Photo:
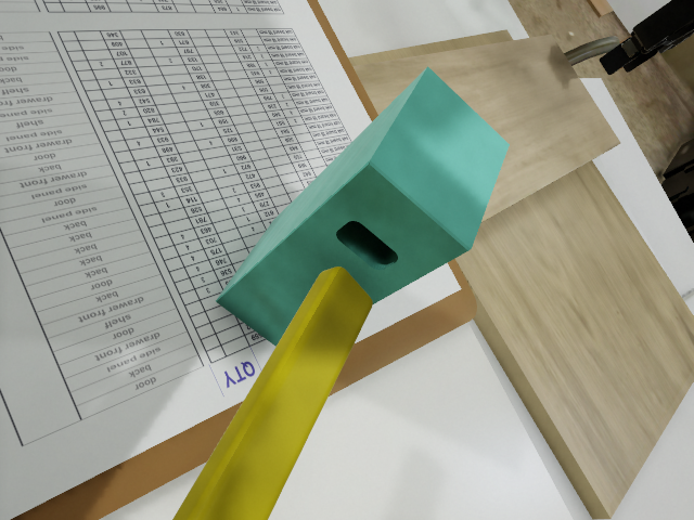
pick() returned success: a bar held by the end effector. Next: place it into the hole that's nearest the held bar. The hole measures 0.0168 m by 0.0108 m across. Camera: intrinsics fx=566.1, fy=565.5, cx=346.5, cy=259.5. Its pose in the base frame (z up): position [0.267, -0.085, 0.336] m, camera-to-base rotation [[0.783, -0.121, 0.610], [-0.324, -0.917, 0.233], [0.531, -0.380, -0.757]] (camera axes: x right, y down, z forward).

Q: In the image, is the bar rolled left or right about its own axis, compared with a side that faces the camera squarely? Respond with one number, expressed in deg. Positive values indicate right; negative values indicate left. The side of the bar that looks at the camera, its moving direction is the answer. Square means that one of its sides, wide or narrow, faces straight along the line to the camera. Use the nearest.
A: +31
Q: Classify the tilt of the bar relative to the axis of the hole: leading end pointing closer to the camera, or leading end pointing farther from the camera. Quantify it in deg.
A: Farther, 1 degree
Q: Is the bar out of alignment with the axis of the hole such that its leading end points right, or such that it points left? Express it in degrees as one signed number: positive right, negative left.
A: 0
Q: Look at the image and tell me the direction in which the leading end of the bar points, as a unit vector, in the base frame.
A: [0.76, 0.64, -0.01]
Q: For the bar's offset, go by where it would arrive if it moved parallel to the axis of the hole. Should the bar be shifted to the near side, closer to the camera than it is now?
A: Yes
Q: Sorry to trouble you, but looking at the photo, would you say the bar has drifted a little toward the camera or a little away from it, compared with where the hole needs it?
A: away
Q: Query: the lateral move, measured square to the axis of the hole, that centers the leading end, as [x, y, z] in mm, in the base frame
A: [-0.8, 0.9, 1.8]
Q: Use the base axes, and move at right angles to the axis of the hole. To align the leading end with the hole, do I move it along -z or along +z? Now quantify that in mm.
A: +z, 1.8 mm
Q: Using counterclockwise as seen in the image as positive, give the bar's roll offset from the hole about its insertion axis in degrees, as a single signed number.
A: -13
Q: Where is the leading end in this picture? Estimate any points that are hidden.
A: [349, 284]
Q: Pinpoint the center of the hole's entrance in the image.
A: [366, 246]
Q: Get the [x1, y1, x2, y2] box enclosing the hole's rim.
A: [332, 217, 402, 273]
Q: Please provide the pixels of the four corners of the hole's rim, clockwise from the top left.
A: [332, 234], [354, 217], [402, 258], [378, 273]
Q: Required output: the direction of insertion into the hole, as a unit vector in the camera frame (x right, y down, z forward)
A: [0.38, -0.69, 0.61]
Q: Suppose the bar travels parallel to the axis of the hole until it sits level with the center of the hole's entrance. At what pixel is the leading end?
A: [366, 251]
